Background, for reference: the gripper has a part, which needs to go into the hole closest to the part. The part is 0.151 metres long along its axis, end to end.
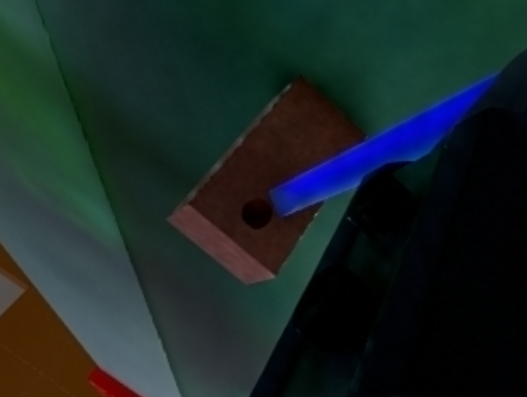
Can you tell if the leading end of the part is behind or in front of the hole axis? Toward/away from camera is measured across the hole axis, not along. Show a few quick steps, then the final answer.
Leading end at (275, 204), hole at (257, 213)
Gap along the axis ≈ 8.7 mm
Pushed straight in, it lands at (264, 209)
Its miss has a component of 7.7 px away from the viewer
Scale that way ≈ 3.22 px/mm
Offset = 7.7 / 3.22 = 2.4 mm
Final answer: Behind
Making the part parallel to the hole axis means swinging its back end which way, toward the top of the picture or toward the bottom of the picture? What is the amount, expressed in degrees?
Up, 1°
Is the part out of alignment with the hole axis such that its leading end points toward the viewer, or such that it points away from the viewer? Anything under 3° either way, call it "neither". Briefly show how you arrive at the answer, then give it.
If it were straight, the part would be seen about 24° from end-on
It's seen about 25° from end-on
Its back end leans 25 - 24 = 1° away from the viewer, so its leading end points toward the viewer
Final answer: neither
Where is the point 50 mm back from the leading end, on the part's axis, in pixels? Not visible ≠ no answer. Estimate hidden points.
(363, 162)
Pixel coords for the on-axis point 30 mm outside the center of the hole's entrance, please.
(298, 192)
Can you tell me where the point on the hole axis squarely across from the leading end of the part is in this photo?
(268, 207)
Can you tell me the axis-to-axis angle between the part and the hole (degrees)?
1°
